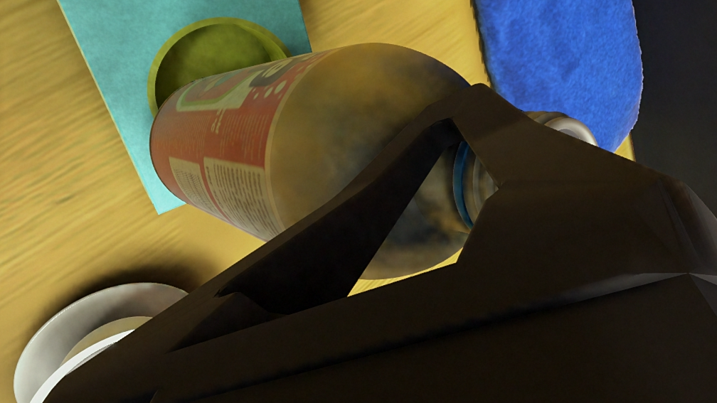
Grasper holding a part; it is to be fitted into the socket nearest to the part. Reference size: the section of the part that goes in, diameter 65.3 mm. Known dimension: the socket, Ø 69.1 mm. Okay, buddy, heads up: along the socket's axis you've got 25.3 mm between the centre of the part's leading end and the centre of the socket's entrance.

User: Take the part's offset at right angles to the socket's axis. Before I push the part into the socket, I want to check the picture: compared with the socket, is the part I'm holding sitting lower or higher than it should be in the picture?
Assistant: lower
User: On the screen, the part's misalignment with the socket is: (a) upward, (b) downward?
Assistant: (b) downward
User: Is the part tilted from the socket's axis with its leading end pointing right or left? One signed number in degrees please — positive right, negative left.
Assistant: -4
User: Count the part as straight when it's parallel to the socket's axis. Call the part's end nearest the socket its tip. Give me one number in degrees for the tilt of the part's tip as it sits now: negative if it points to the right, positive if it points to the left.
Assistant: +4°
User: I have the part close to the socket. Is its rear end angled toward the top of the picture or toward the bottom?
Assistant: Top
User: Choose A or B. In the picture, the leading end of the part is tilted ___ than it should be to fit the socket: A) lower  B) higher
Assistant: A
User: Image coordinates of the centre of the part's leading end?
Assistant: [226, 143]
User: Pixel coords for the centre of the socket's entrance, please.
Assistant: [231, 91]
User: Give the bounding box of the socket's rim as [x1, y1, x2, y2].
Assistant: [155, 23, 295, 155]
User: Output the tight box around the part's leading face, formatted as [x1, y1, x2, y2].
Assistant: [148, 75, 291, 210]
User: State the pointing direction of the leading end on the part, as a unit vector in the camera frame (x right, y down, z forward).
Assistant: [-0.67, -0.04, 0.74]
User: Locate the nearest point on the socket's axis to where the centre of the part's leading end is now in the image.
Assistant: [247, 100]
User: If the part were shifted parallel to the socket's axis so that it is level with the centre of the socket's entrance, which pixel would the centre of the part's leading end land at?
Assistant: [212, 131]
